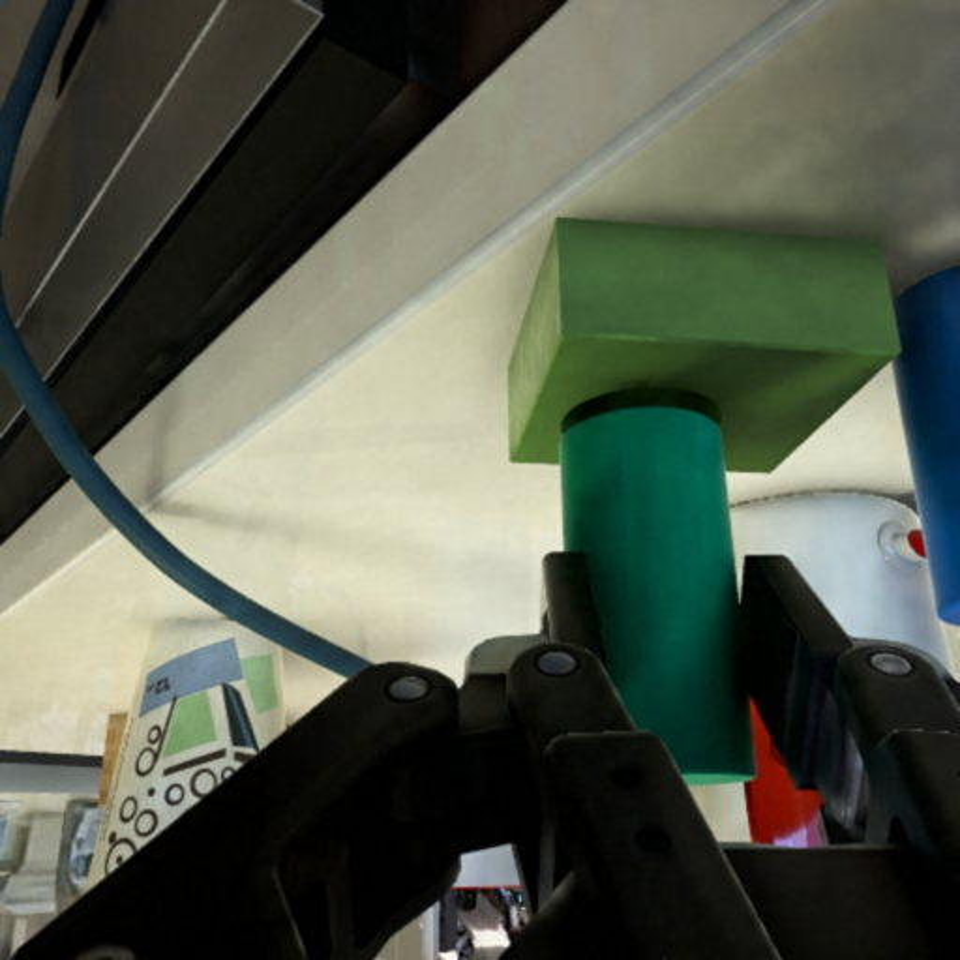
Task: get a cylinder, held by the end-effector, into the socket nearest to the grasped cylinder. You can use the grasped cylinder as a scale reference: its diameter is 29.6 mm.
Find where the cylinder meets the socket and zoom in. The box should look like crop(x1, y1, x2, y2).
crop(410, 210, 960, 760)
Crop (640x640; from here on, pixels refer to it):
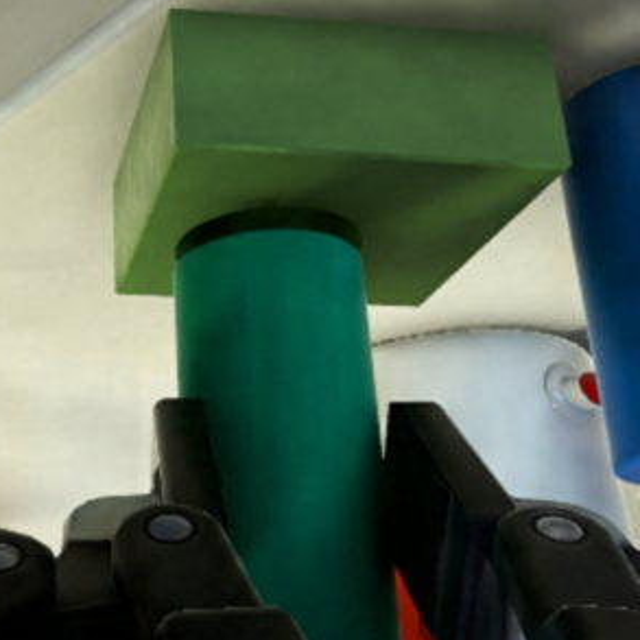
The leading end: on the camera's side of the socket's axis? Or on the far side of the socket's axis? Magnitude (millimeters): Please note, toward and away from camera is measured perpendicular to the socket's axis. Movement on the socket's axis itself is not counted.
5.1 mm to the camera's side
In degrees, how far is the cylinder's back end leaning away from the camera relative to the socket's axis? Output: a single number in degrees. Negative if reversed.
+1
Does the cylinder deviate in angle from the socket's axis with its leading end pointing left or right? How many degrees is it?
0°
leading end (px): x=266, y=266
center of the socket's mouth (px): x=267, y=248
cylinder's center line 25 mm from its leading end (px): x=277, y=418
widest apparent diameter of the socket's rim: 188 px
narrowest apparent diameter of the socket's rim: 77 px
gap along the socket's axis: 5.4 mm
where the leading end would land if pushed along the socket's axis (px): x=264, y=235
